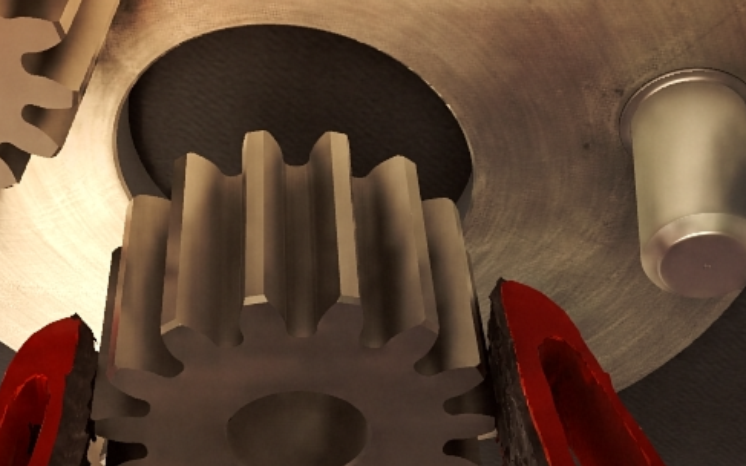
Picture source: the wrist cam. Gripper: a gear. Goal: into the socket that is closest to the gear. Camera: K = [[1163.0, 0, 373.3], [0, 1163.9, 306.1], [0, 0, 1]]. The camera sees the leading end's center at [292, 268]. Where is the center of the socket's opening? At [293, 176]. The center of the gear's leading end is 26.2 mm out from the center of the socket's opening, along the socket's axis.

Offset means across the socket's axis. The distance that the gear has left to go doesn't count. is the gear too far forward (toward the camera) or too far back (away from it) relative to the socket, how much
too far forward, 10 mm
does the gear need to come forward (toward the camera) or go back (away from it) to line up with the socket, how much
back, 10 mm
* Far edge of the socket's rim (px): [271, 291]
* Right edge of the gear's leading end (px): [463, 285]
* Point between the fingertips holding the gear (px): [293, 304]
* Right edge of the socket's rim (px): [468, 213]
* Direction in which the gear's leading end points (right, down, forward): [-0.07, -0.72, 0.69]
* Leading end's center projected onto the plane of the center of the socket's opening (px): [320, 126]
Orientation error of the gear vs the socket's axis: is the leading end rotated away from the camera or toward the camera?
Away
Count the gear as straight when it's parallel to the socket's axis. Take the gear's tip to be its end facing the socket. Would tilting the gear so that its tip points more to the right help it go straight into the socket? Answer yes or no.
yes
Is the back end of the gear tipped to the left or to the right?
right
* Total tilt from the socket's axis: 10 degrees
